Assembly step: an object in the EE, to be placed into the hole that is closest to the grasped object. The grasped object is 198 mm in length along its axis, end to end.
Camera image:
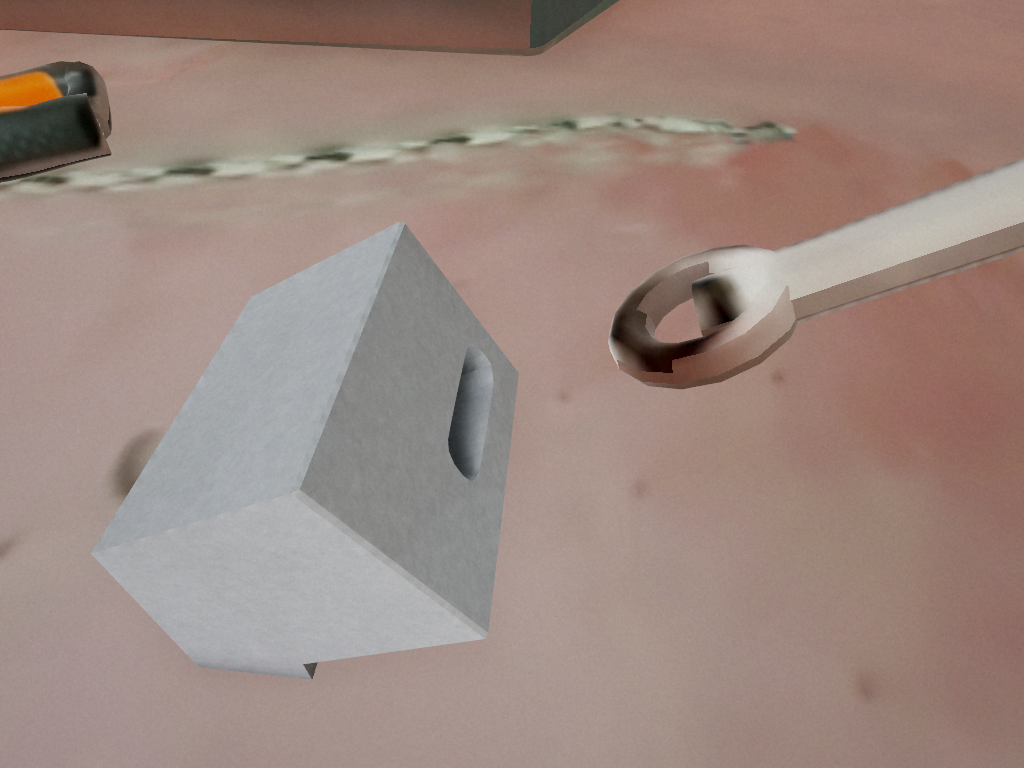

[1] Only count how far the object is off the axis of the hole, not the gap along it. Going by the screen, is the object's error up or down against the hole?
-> The error is up on the screen.

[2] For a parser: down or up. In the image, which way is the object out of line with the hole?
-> up

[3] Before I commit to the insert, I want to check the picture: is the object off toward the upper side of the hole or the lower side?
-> It's off toward the upper side in the picture.

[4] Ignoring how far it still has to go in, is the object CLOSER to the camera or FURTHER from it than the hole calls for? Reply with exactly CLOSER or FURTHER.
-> CLOSER

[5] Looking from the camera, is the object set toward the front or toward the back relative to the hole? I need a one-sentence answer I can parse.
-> It is set toward the front.

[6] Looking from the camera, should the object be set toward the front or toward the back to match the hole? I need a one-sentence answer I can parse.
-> It should be set toward the back.
